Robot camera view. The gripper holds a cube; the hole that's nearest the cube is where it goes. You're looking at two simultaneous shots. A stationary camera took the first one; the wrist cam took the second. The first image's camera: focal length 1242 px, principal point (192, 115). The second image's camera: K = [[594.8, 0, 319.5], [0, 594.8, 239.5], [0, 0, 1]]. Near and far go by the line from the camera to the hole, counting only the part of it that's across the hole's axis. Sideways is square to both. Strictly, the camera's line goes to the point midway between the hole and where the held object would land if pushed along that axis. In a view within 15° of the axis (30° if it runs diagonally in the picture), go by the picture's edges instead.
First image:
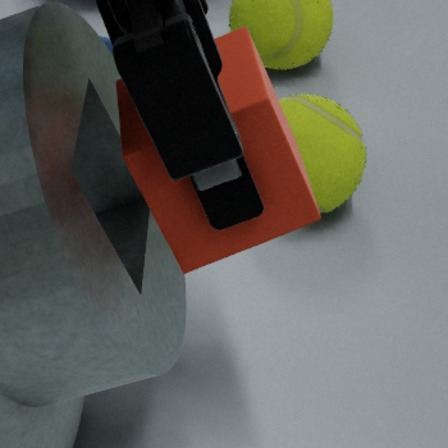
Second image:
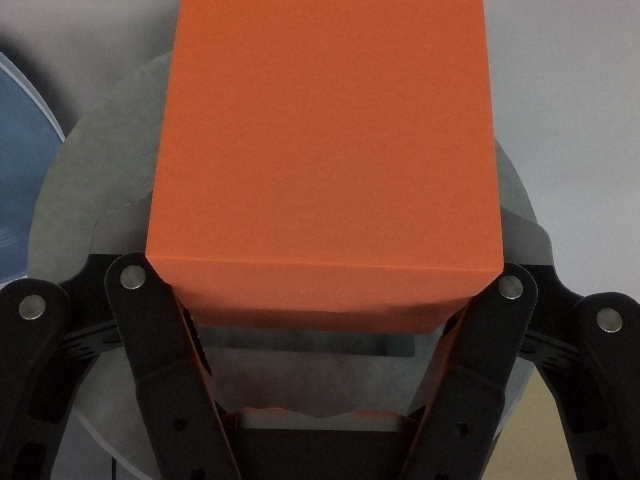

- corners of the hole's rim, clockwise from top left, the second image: (205, 134), (409, 156), (415, 358), (183, 345)
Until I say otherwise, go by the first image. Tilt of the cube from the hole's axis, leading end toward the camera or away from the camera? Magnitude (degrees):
toward, 7.0°
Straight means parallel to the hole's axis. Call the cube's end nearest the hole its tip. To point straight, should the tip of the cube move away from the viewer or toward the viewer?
away
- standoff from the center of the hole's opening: 15.3 mm
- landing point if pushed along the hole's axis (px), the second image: (310, 242)
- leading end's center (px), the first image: (148, 175)
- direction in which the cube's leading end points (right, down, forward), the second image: [-0.03, 0.35, 0.94]
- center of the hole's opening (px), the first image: (114, 184)
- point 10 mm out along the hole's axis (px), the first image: (136, 177)
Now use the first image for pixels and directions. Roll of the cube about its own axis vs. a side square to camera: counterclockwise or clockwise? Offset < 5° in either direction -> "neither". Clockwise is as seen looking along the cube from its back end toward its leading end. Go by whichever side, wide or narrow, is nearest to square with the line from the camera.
counterclockwise
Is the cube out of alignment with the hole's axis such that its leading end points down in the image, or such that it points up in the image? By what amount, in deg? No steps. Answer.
down, 4.4°
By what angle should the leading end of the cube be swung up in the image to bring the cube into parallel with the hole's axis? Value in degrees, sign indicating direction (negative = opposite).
+4.4
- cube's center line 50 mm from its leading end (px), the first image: (262, 130)
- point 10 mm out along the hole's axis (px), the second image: (312, 231)
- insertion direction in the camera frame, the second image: [-0.18, 0.34, 0.93]
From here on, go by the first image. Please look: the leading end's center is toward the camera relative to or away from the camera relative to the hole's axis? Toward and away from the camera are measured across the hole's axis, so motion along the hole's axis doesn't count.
toward
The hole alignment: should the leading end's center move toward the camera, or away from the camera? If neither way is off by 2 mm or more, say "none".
none
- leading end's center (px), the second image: (319, 224)
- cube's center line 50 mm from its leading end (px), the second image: (327, 132)
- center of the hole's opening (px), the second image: (306, 242)
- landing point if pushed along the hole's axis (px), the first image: (114, 186)
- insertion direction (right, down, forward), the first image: [-0.93, 0.30, 0.23]
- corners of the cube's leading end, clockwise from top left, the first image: (114, 80), (171, 190), (183, 275), (121, 157)
